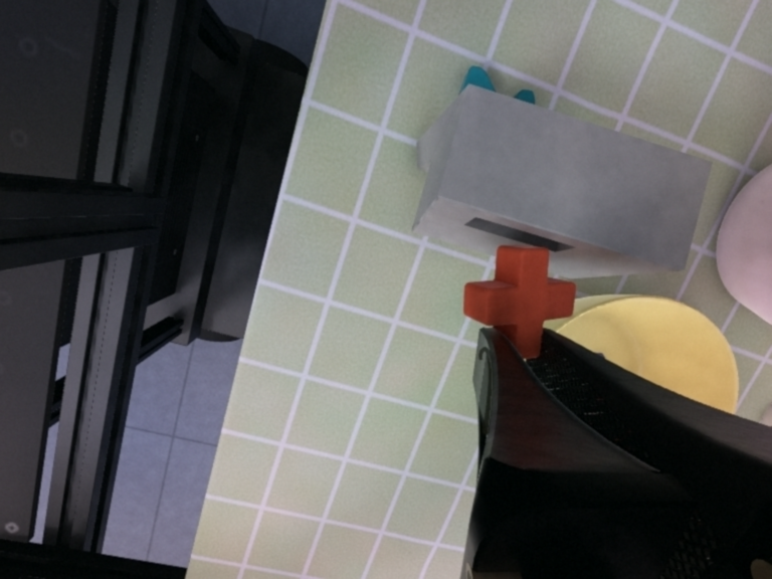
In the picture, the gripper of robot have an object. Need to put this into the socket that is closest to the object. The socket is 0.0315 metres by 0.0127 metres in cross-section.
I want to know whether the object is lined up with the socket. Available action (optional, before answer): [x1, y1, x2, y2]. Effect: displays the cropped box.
[400, 160, 680, 440]
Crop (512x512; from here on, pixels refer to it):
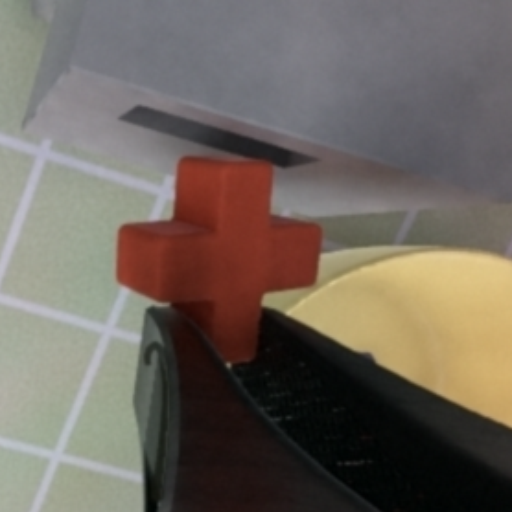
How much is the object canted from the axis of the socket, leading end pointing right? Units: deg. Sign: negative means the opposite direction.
-11
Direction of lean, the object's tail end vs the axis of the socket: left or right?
right
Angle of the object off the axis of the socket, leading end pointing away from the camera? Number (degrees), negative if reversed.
-18
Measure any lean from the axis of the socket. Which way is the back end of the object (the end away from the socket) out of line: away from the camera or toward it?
Away from the camera
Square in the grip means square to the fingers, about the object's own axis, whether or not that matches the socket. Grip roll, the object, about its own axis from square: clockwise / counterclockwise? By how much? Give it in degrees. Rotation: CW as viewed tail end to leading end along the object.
19° clockwise
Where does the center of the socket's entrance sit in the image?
[215, 138]
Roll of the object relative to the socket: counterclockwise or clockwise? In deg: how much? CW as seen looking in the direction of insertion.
18° clockwise
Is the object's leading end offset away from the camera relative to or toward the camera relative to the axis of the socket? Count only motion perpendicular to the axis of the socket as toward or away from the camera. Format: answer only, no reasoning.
toward
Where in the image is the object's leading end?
[224, 157]
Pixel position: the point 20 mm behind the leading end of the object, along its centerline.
[215, 277]
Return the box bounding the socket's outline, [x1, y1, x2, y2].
[116, 104, 325, 168]
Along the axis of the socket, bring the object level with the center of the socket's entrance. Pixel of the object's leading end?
[230, 134]
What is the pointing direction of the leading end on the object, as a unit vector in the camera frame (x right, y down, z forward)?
[-0.01, -0.98, -0.21]
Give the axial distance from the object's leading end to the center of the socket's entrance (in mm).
3.9
